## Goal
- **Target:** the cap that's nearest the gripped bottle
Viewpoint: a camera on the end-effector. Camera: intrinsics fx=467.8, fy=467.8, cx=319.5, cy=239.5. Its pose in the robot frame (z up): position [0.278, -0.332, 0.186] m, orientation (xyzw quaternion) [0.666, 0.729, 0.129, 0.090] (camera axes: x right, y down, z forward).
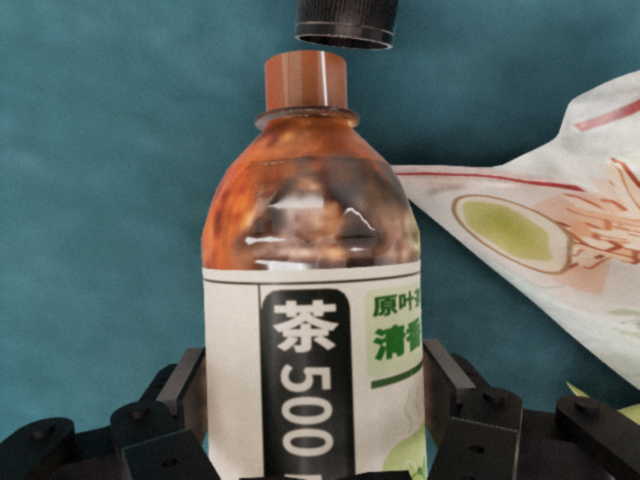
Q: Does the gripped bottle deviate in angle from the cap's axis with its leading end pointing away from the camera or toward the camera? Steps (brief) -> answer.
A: If it were straight, the gripped bottle would be seen about 87° from end-on
It's seen about 70° from end-on
Its rear end leans 87 - 70 = 17° toward the camera, so its leading end points away from the camera
Answer: away
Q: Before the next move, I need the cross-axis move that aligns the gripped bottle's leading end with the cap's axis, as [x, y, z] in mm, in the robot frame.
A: [0.0, 10.9, 0.3]
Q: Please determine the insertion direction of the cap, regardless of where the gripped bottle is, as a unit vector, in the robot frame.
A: [-1.00, 0.00, 0.00]
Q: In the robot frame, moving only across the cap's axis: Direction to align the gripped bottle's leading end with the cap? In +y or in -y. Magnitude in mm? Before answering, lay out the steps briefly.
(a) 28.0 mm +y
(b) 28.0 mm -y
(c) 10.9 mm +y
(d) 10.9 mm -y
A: Move right ≈ 10.9 mm, along [0.00, 1.00, 0.04]
Move away from the camera ≈ 0.2 mm, along [0.00, 0.04, -1.00]
y: 10.9 × 1.0 + 0.2 × 0.04 = 10.9 mm
Answer: c
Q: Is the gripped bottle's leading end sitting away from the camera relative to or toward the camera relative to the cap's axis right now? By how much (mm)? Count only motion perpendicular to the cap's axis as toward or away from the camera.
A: Hard to tell from this view: probably between 6.0 mm toward and 6.0 mm away. I'd look again from closer, or from another side.
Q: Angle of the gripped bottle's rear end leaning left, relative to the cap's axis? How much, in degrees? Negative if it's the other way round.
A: -7
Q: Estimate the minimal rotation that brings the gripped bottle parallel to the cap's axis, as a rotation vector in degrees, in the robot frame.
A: [0, 17, -7]
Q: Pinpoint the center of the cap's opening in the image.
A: (343, 42)
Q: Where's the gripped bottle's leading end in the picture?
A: (305, 66)
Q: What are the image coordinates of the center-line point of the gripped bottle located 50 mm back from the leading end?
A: (310, 228)
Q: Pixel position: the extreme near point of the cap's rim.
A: (345, 37)
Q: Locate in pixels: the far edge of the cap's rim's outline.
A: (341, 47)
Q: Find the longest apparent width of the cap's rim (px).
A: 90 px
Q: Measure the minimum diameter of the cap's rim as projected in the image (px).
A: 10 px
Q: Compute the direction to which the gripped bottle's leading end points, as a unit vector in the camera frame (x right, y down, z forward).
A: [-0.03, -1.00, -0.01]
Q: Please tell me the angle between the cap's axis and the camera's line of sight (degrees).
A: 84 degrees
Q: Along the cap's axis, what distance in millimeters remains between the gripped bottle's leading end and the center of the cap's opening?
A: 7.8 mm
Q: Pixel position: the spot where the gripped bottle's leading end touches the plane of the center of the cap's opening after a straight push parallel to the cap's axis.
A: (307, 38)
